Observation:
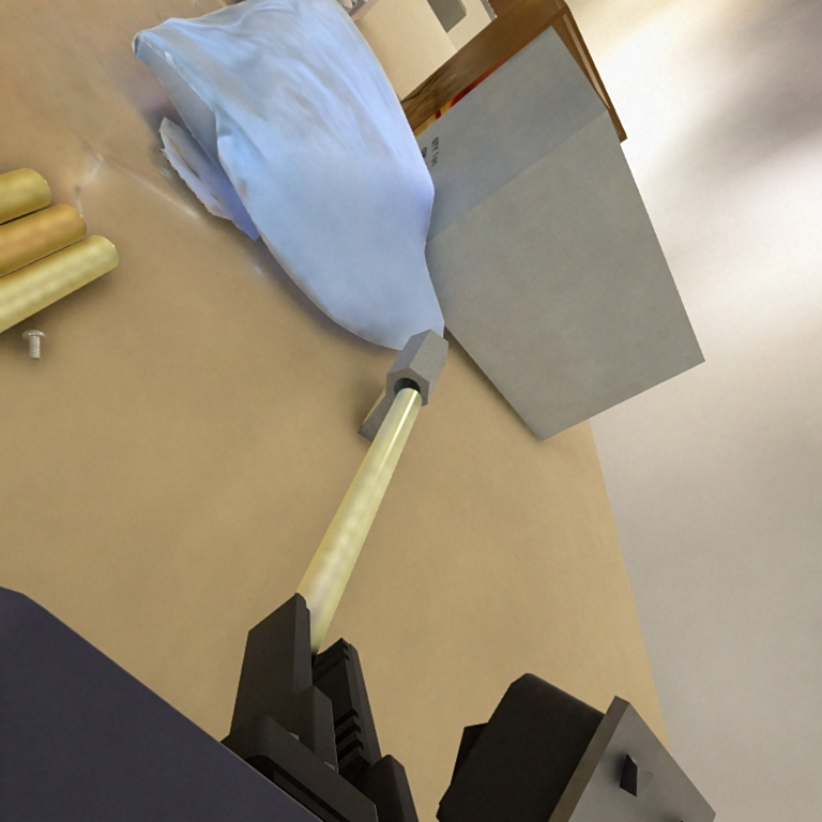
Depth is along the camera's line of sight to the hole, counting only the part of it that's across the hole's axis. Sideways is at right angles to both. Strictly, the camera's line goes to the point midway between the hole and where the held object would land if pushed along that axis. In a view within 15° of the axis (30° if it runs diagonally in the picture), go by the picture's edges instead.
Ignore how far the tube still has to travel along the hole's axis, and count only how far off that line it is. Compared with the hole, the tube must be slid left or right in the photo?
Left
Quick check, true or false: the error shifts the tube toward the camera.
True
